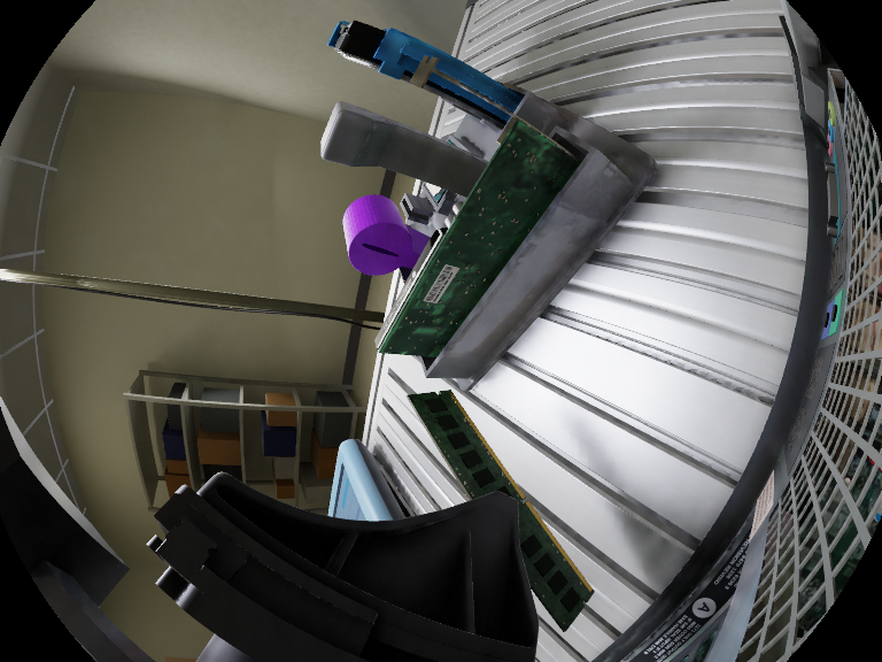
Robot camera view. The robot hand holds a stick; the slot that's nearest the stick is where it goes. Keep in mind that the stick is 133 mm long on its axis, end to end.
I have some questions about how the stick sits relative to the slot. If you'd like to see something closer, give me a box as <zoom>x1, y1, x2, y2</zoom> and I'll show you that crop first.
<zoom>120, 110, 640, 630</zoom>
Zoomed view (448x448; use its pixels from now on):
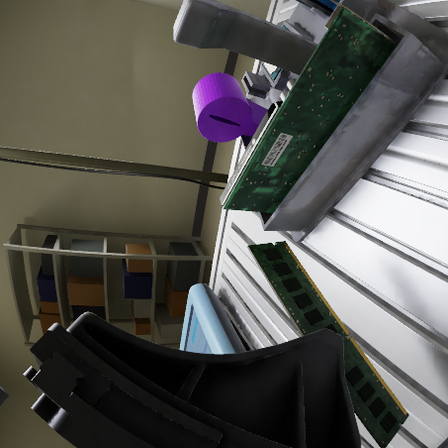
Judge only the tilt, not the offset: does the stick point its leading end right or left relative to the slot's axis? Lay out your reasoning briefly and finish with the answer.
Leading end at [267, 243]
50 mm back along its center line: [312, 312]
If it were straight, that would be at [294, 320]
The difference has a component of 19.3 px right
At about 1.86 px/mm, that's 19.3 / 1.86 = 10.4 mm
Its tail end leans asin(10.4 / 50) = 12° that way, so its leading end points left
Answer: Left
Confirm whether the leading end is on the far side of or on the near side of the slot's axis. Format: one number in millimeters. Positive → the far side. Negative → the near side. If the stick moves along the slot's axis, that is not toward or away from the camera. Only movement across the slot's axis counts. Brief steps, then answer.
Leading end at [267, 243], slot at [225, 120]
Gap along the axis ≈ 127.3 mm
Pushed straight in, it lands at [226, 120]
Its miss has a component of 0.3 px to the far side
Scale that way ≈ 0.89 px/mm
Offset = 0.3 / 0.89 = 0.3 mm
Answer: +0.3
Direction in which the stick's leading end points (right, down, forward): [-0.50, -0.68, 0.54]
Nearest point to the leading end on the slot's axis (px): [265, 243]
